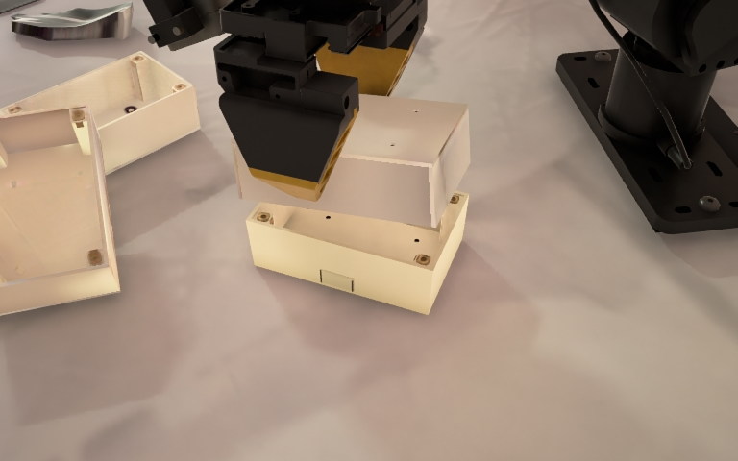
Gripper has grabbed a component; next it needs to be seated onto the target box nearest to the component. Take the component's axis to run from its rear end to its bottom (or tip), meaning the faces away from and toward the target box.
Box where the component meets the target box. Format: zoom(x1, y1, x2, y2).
zoom(150, 30, 530, 410)
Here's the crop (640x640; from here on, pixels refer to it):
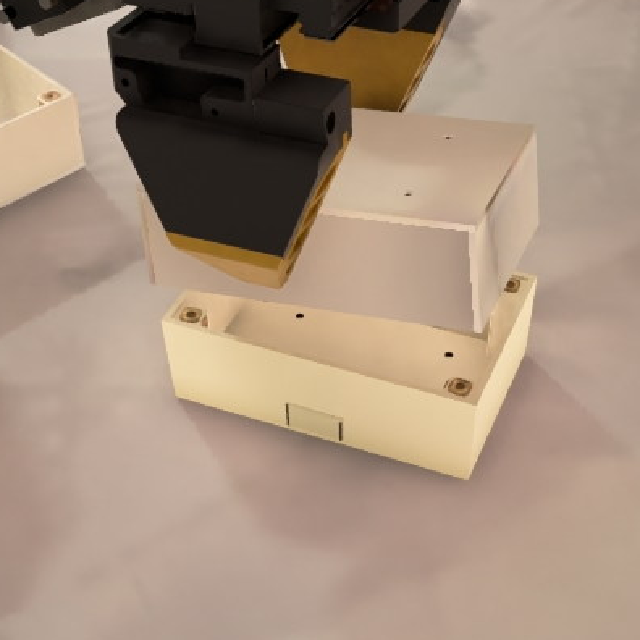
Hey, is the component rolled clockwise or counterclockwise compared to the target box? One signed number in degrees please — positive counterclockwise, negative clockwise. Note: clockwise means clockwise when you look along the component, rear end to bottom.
+1
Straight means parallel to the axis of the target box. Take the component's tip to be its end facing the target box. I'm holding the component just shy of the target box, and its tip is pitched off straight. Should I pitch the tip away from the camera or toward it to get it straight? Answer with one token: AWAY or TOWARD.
AWAY
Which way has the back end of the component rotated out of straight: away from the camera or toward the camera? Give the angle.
Away from the camera, 8°
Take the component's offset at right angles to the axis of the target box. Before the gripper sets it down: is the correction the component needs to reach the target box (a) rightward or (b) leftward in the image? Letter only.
a
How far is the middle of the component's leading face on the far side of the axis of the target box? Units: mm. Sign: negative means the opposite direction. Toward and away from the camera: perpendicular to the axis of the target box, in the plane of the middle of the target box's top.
-3.1
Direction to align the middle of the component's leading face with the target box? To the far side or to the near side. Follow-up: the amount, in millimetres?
far side, 3.1 mm
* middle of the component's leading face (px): (348, 253)
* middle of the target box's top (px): (352, 297)
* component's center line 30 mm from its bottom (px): (340, 170)
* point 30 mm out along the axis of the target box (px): (351, 227)
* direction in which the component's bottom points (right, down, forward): [0.07, 0.83, 0.56]
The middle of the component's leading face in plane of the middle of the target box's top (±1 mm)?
no
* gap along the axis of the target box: 21.9 mm
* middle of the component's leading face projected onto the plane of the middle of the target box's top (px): (348, 303)
